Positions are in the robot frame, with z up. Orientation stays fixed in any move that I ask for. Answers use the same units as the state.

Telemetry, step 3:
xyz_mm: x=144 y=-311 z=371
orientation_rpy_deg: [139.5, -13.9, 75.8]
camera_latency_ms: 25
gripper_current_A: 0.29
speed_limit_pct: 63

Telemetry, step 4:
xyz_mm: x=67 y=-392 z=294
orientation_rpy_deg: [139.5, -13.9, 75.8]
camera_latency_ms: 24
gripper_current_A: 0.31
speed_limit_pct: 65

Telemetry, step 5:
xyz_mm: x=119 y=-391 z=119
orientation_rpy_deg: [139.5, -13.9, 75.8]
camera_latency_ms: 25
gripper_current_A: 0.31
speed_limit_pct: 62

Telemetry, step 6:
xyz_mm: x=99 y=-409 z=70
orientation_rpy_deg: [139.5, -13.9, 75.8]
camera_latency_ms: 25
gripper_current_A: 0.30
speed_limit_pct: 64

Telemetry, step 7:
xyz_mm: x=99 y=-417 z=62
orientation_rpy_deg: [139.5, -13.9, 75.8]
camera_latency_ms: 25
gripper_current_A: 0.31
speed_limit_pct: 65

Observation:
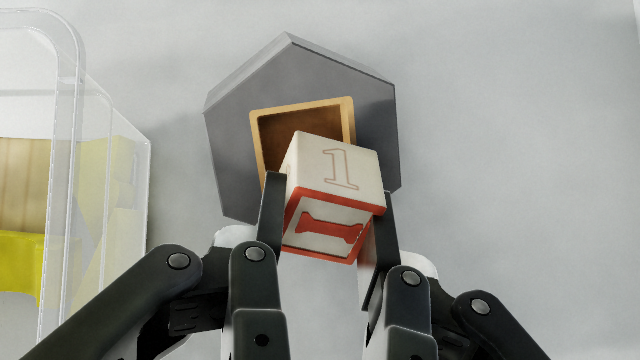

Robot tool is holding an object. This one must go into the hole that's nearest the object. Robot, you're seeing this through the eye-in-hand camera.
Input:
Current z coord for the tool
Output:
62 mm
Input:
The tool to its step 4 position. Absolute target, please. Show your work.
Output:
Now at x=99 y=-417 z=62
Move by x=-32 y=25 z=232
x: 99 - 32 = 67
y: -417 + 25 = -392
z: 62 + 232 = 294
So: x=67 y=-392 z=294
